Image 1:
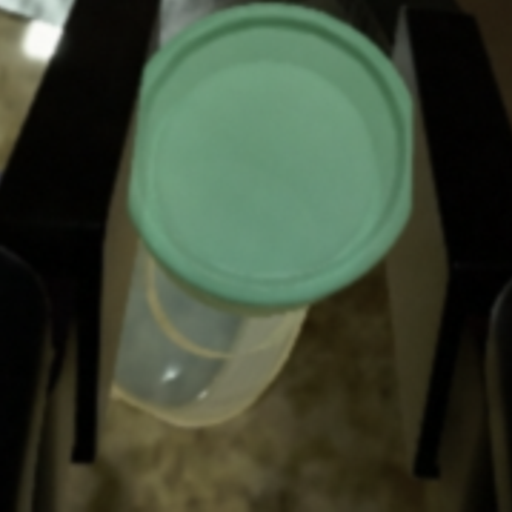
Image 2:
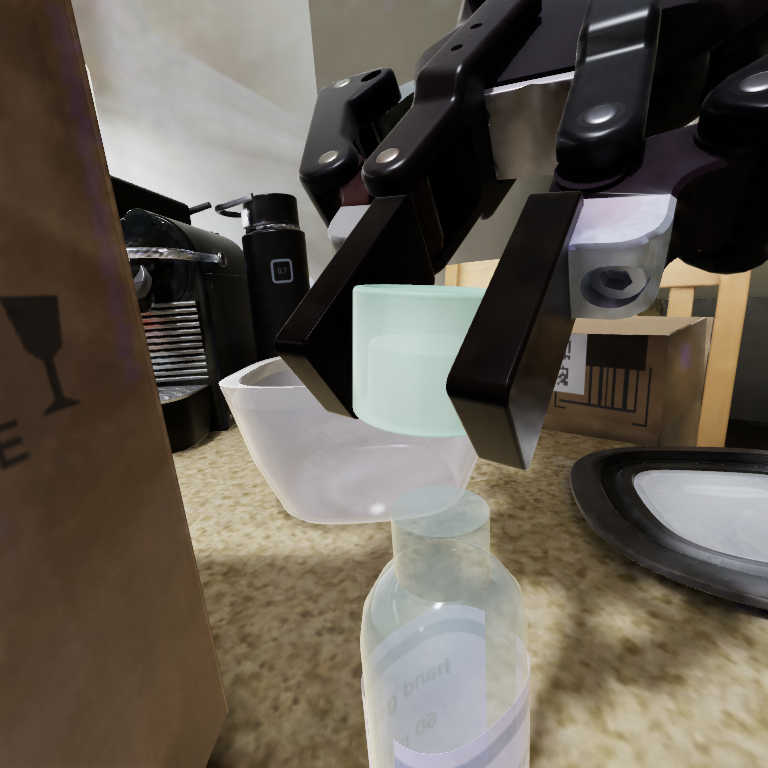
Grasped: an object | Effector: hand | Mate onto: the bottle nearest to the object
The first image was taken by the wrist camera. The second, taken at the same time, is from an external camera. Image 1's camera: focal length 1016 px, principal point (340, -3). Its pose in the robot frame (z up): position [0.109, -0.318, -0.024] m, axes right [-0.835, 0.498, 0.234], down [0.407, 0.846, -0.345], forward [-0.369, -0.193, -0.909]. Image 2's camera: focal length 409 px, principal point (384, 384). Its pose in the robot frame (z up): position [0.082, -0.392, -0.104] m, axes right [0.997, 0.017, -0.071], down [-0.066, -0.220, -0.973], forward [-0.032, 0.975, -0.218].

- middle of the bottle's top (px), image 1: (235, 268)
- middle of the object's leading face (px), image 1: (259, 188)
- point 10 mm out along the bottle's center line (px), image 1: (248, 258)
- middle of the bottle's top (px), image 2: (439, 508)
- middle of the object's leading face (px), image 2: (424, 411)
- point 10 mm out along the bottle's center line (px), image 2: (436, 460)
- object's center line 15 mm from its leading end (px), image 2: (429, 322)
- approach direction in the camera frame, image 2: [0.07, 0.97, 0.22]
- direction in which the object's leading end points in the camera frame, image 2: [-0.03, 0.96, 0.27]
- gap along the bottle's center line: 21.3 mm
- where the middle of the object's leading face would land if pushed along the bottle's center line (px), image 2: (430, 523)
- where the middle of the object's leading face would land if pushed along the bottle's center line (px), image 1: (230, 219)
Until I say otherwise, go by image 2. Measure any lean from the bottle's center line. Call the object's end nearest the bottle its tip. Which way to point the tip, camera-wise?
Toward the camera.
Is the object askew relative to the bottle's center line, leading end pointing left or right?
left
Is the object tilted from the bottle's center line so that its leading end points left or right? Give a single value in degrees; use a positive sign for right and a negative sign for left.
-6
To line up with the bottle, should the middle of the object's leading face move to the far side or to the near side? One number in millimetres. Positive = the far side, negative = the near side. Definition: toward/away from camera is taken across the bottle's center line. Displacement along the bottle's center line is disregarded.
5.3
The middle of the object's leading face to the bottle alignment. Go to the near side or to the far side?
far side
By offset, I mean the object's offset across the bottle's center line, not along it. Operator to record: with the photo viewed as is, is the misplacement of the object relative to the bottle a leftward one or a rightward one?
Leftward
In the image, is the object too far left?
Yes
